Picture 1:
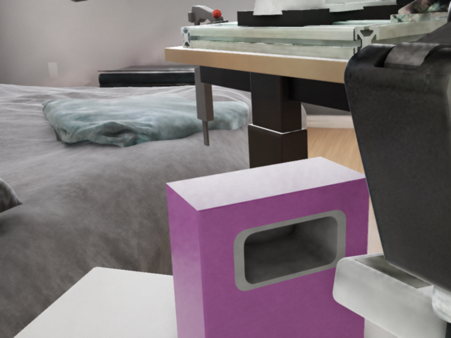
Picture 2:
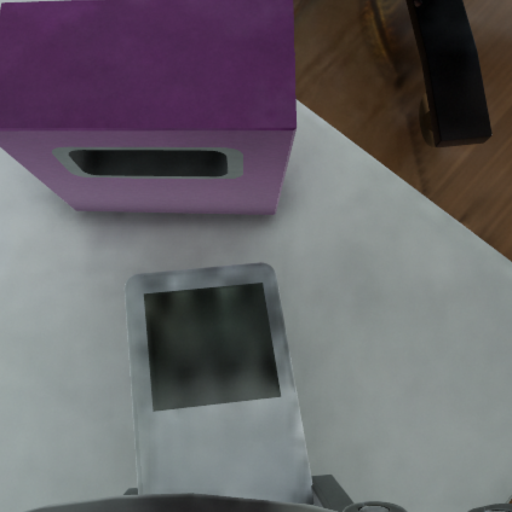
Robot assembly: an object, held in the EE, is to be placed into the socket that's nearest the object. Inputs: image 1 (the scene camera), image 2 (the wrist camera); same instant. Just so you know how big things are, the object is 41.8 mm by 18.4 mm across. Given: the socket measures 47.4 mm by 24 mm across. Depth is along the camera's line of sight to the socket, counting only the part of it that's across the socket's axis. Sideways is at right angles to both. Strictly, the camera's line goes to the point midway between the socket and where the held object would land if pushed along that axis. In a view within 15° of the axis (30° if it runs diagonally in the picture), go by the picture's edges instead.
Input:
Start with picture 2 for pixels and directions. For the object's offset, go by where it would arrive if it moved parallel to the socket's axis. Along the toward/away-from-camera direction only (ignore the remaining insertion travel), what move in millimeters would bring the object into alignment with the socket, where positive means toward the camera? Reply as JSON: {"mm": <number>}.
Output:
{"mm": -2}
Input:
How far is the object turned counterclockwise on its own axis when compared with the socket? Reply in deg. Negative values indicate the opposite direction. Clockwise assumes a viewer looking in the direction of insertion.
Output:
-10
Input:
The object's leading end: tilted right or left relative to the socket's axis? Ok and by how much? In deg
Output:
left, 9°
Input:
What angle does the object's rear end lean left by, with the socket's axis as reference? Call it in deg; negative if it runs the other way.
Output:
-9
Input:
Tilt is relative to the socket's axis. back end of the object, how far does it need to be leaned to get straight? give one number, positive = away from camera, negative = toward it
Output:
+2°
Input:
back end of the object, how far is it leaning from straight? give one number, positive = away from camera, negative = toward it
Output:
-2°
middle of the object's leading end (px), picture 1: (367,271)
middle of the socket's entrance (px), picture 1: (292,249)
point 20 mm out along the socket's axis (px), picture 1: (317,267)
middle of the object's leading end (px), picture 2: (197,271)
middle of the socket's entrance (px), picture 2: (150,164)
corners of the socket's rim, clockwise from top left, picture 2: (63,149), (226,150), (228,176), (86,175)
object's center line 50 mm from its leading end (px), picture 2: (221,471)
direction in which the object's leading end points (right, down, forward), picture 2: [-0.10, -0.93, 0.36]
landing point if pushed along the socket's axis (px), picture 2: (201,164)
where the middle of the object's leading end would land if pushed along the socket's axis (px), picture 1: (322,242)
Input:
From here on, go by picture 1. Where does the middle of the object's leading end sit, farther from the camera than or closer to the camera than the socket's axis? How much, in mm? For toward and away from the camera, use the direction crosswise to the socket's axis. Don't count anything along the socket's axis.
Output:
farther, 12 mm
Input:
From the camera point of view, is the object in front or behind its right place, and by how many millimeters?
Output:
Behind, 12 mm
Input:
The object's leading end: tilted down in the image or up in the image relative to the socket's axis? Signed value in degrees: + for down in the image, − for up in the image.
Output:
7
